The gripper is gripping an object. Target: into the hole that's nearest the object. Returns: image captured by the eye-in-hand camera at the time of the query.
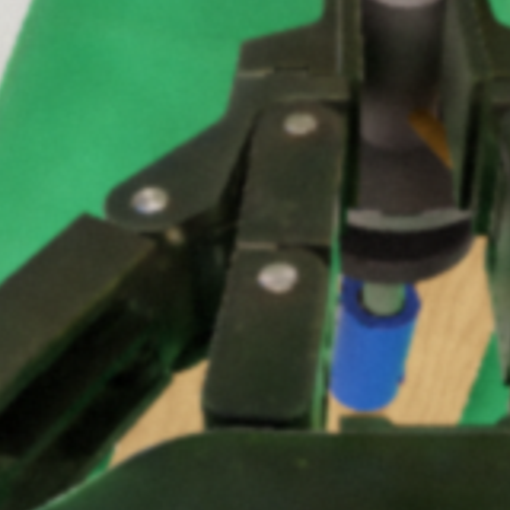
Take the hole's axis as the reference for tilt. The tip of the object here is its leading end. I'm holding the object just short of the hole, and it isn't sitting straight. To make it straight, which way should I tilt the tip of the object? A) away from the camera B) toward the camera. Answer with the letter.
B
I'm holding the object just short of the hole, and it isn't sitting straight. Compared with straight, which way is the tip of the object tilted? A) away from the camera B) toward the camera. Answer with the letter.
A
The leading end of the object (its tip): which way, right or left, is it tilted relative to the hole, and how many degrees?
Right, 5°
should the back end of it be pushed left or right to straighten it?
right
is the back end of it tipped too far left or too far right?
left
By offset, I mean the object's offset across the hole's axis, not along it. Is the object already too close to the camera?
Yes
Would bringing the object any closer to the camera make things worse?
Yes
